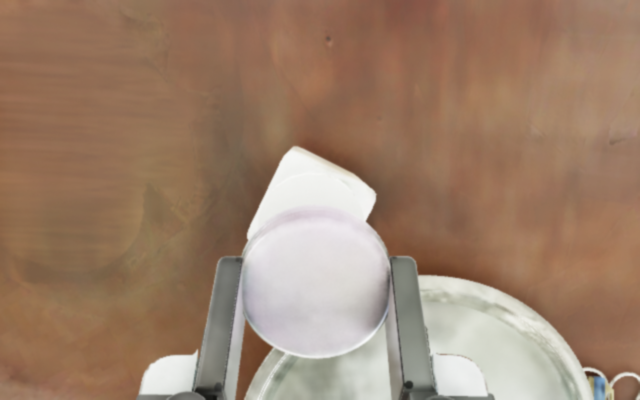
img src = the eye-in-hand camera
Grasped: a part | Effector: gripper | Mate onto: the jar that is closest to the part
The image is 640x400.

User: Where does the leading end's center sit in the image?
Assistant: [315, 276]
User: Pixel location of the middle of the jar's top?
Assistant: [311, 228]
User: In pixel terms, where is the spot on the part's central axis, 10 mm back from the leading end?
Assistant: [316, 291]
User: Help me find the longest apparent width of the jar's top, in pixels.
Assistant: 108
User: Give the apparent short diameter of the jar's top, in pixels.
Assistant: 105
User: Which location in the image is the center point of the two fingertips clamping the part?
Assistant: [316, 270]
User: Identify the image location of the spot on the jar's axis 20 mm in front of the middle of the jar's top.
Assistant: [311, 239]
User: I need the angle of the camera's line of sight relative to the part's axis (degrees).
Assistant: 25
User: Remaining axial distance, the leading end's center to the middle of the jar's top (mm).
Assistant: Can't tell exactly when looking along the axis: roughly 25 to 44 mm. A side view would settle it.
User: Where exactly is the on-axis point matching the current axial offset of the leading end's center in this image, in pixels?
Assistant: [312, 249]
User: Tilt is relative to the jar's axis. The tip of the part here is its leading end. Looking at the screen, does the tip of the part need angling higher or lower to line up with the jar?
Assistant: Lower
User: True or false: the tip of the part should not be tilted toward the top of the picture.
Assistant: True
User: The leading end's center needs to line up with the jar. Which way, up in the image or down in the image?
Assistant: Up
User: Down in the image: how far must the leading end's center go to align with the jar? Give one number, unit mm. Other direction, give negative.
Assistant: -8.0
